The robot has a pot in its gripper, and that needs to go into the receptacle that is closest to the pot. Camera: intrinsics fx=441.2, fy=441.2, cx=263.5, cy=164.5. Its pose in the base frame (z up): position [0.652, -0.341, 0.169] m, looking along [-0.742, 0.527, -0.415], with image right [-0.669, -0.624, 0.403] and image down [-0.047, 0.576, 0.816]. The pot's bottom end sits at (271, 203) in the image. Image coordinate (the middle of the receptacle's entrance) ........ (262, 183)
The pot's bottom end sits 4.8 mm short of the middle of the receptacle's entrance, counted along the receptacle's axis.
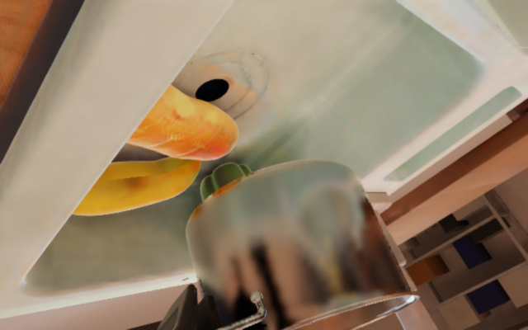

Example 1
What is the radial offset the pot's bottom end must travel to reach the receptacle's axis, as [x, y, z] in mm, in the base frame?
[13.5, -10.2, 0.0]

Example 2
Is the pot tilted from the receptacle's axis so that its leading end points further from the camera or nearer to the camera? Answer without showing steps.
further

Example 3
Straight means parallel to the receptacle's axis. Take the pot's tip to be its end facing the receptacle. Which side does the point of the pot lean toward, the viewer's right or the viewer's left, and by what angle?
The viewer's right, 6°

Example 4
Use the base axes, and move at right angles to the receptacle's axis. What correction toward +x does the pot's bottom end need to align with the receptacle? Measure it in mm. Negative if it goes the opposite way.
13.5

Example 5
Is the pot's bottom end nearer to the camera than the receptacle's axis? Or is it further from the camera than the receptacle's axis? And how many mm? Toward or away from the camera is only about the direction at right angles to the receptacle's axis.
16.9 mm further

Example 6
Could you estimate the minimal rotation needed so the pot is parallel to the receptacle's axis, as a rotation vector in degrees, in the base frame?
[3, -6, 0]
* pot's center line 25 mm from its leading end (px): (287, 249)
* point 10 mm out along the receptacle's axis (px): (270, 201)
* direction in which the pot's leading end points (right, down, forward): [-0.30, -0.84, 0.46]
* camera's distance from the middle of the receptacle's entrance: 20.9 cm
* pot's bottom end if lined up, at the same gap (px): (266, 192)
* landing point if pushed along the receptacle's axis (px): (267, 195)
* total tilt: 7°
